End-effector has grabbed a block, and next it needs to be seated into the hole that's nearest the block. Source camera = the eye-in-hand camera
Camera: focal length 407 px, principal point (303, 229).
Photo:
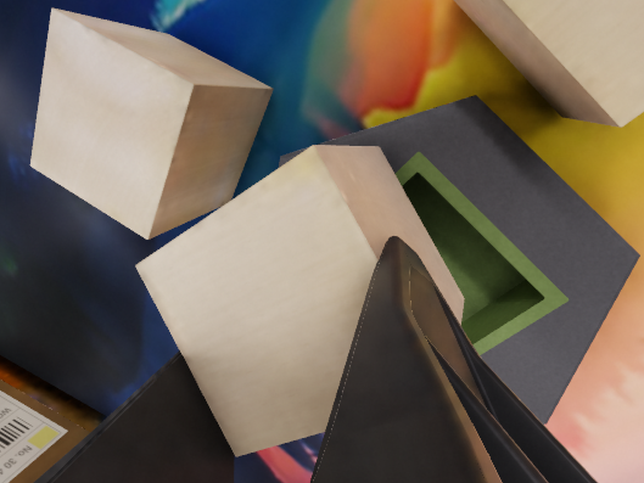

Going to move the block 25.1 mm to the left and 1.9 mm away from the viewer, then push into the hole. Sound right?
No. That move goes the wrong way. Swing the block's back end 6° to the right and 4° away from the viewer, pivoting on its leading end. Twist it 14° anticlockwise, as seen from its back end. Shift the block 25.1 mm to the right and 1.9 mm away from the viewer. Then slide it straight in.
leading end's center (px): (345, 259)
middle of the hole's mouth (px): (411, 288)
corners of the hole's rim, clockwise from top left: (301, 280), (417, 171), (545, 298), (405, 387)
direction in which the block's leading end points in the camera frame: [0.40, -0.18, 0.90]
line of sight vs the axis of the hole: 25°
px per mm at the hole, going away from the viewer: 2.5
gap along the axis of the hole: 4.9 mm
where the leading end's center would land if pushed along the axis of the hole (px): (348, 255)
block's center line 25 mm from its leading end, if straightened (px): (325, 289)
